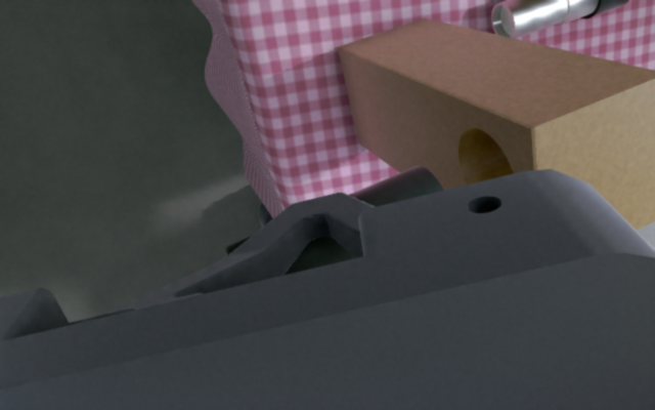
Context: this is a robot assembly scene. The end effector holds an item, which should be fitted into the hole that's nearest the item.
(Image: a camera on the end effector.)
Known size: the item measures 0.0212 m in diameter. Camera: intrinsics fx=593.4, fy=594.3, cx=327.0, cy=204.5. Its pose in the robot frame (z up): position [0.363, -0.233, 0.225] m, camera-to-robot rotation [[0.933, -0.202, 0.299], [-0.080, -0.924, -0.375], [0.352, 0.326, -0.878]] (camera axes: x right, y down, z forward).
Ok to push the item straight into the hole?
Not yet. Move the item 3.1 mm away from the camera. Then guide it straight in.

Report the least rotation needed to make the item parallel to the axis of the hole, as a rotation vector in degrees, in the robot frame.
[0, -1, -1]

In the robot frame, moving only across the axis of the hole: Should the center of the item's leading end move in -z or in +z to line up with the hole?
-z

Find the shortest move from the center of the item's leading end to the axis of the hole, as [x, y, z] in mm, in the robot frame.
[0.0, 0.0, -3.5]

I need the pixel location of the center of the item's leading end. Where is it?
(431, 203)

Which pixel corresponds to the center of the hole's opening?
(486, 174)

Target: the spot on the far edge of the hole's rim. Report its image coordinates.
(465, 182)

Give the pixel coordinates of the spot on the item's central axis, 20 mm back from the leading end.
(363, 234)

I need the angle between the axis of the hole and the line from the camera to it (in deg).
61.9

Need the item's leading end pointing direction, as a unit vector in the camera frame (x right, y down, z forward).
[0.90, -0.38, 0.23]

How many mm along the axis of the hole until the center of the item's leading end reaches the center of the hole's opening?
19.0 mm

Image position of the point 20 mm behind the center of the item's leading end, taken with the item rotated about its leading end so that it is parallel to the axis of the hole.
(363, 232)

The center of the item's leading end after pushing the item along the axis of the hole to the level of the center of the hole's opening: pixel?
(493, 177)
